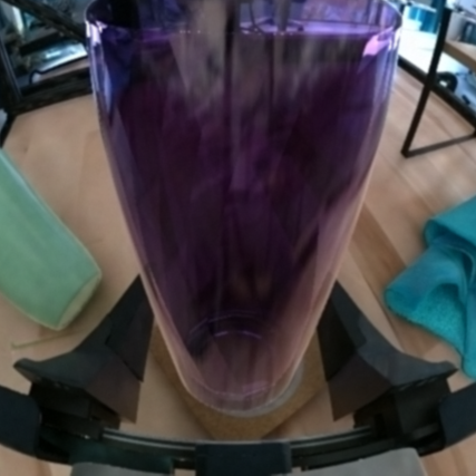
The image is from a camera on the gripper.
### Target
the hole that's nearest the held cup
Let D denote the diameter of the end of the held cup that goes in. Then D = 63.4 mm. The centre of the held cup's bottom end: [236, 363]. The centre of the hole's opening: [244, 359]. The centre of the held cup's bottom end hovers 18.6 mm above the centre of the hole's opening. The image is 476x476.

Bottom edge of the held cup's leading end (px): [236, 413]
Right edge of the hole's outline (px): [297, 357]
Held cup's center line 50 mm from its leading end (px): [237, 300]
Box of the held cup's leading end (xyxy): [179, 321, 292, 413]
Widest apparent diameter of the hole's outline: 105 px
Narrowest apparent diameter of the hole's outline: 98 px
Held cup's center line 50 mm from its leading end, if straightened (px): [238, 346]
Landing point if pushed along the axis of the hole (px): [235, 366]
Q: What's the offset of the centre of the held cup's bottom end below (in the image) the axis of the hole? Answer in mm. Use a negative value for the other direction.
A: 4.6
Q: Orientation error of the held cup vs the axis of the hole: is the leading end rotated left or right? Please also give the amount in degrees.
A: Right, 0.4°
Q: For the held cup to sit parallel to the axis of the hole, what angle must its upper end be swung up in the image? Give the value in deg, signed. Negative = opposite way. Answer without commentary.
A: -24.9
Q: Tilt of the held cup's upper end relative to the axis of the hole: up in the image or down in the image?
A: Up
